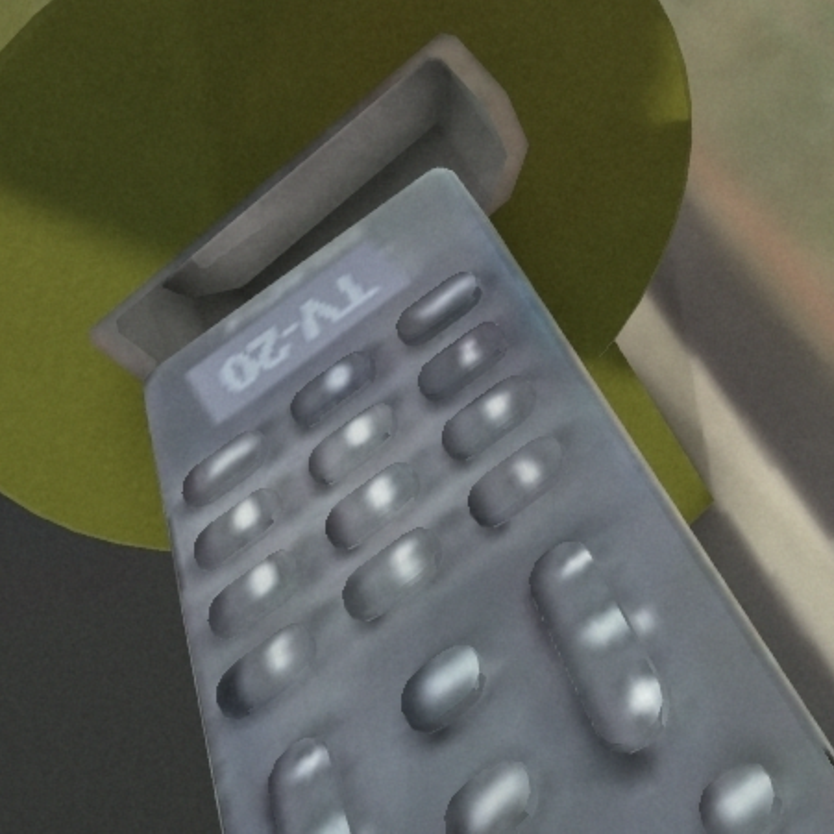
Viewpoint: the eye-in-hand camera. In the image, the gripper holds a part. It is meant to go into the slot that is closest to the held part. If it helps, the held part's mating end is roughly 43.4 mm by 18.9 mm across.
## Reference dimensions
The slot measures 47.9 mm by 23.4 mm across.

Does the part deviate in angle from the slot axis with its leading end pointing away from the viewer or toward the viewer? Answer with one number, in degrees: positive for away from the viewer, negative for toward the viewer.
10.0
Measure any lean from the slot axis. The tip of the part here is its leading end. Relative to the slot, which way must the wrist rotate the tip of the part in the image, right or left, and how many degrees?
Left, 2.1 degrees
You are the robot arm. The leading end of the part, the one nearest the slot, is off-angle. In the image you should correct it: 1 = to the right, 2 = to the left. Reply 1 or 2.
2
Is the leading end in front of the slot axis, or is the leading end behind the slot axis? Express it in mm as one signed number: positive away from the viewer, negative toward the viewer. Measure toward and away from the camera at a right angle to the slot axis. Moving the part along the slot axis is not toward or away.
7.4
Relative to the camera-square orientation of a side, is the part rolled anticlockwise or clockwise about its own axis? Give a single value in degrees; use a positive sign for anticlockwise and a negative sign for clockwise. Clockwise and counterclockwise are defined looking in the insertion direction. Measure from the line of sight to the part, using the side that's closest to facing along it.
14.6
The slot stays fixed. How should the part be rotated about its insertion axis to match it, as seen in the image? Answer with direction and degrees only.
counterclockwise 5.7 degrees
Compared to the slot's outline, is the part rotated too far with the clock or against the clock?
with
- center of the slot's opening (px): [331, 241]
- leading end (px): [335, 322]
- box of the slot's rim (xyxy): [117, 64, 506, 387]
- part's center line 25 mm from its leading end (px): [387, 452]
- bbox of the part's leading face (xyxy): [142, 167, 499, 452]
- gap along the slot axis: 4.4 mm
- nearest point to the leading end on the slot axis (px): [342, 264]
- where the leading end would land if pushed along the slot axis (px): [324, 298]
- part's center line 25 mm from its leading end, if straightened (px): [410, 476]
